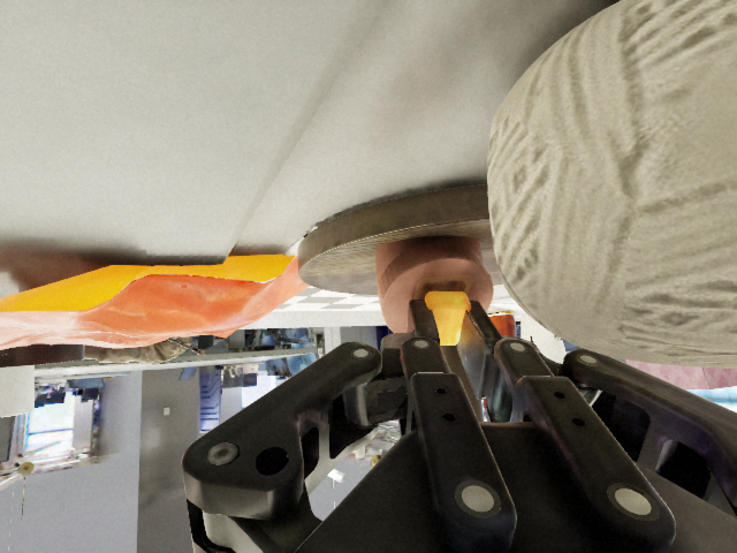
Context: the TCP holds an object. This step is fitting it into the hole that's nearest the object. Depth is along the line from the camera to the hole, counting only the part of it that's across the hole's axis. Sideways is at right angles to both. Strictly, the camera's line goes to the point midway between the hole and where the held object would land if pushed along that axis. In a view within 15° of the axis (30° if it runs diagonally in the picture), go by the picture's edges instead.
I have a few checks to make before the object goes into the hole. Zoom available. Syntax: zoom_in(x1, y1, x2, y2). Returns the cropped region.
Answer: zoom_in(360, 230, 480, 350)
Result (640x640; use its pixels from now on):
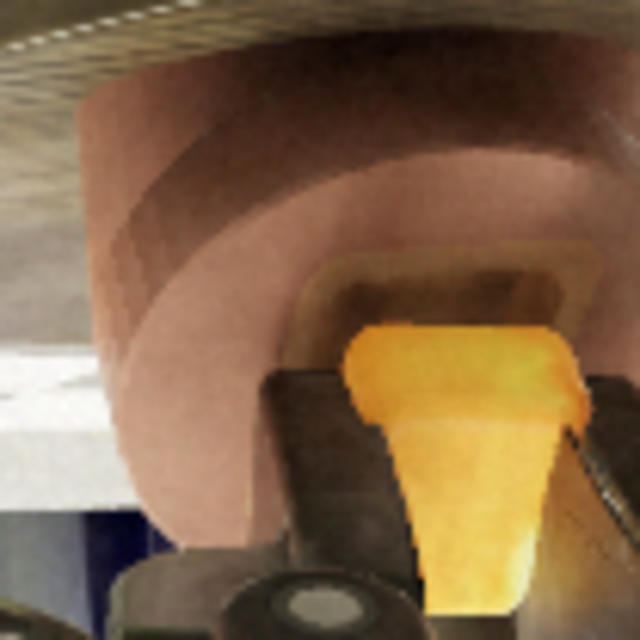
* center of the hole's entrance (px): [417, 392]
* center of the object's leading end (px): [430, 422]
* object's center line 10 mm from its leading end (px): [448, 507]
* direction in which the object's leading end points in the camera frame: [0.02, -0.56, 0.83]
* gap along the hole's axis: 3.6 mm
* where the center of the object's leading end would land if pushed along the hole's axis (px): [418, 390]

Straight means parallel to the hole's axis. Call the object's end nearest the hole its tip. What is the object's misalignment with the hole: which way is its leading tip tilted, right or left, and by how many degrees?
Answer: Right, 6 degrees

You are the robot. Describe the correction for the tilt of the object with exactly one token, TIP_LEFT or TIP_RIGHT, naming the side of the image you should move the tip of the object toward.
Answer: TIP_LEFT

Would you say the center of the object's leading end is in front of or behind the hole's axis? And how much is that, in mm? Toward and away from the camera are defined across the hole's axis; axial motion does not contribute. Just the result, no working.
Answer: in front, 0.1 mm

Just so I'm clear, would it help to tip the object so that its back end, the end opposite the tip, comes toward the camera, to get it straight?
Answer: No

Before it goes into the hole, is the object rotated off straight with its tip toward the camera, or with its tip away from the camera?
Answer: It's rotated with its tip away from the camera.
